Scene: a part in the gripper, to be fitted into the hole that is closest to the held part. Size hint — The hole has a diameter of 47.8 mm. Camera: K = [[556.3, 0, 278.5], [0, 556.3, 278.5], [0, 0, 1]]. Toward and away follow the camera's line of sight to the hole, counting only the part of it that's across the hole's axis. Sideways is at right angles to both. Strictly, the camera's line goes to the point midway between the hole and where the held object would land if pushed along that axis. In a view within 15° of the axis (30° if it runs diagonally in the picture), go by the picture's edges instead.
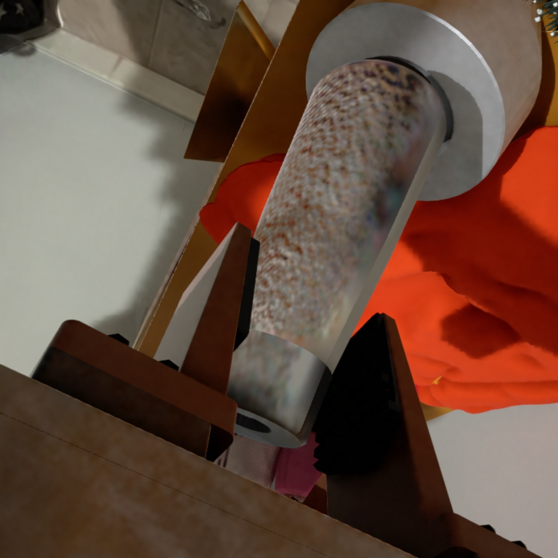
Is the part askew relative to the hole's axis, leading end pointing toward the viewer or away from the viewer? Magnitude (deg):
0°
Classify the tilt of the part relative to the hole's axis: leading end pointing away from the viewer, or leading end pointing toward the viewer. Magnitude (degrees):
0°
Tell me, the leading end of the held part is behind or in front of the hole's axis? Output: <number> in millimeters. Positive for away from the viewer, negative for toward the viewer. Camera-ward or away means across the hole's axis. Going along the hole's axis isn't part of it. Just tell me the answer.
-30.9
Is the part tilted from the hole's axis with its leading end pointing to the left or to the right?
Left
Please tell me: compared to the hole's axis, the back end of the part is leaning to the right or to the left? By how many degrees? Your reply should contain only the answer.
Right, 14°
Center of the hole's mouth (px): (395, 114)
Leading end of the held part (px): (385, 98)
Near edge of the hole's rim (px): (431, 75)
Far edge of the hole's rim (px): (365, 146)
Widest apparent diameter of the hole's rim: 122 px
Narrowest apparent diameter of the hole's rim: 96 px
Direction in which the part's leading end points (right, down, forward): [0.37, -0.82, 0.44]
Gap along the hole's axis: 32.1 mm
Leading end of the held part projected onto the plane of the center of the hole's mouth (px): (430, 50)
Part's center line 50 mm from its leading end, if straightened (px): (297, 192)
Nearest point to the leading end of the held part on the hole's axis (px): (353, 160)
